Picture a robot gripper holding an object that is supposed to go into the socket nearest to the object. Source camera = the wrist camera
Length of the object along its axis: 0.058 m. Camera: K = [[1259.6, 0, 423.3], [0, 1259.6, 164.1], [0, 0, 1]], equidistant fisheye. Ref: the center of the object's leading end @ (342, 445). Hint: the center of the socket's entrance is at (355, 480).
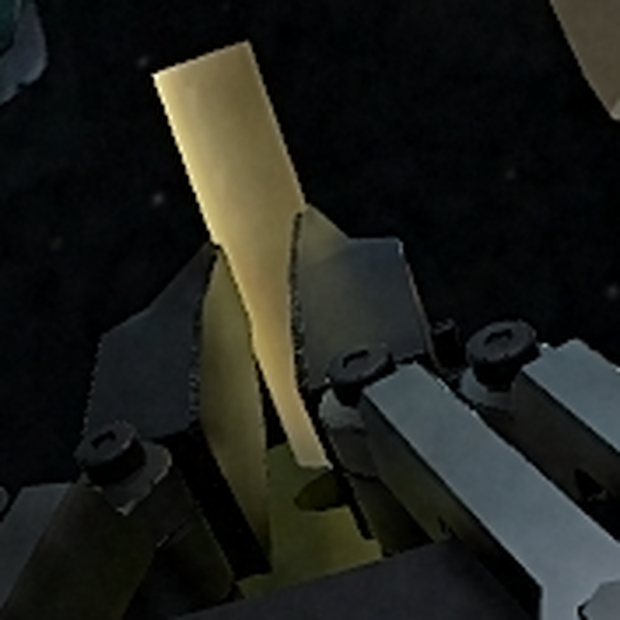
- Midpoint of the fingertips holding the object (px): (269, 231)
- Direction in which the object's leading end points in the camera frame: [0.32, 0.94, 0.12]
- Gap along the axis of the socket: 7 mm
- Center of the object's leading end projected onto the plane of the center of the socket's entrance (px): (358, 487)
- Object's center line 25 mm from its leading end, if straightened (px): (281, 283)
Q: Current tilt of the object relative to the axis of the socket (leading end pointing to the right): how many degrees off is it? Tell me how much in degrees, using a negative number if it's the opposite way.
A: 0
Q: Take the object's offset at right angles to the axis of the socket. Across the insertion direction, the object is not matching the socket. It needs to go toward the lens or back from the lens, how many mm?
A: Back from the lens, 3 mm.
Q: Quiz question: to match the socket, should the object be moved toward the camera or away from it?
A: Away from it
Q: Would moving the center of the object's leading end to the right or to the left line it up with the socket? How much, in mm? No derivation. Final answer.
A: 0 mm
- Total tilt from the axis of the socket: 1°
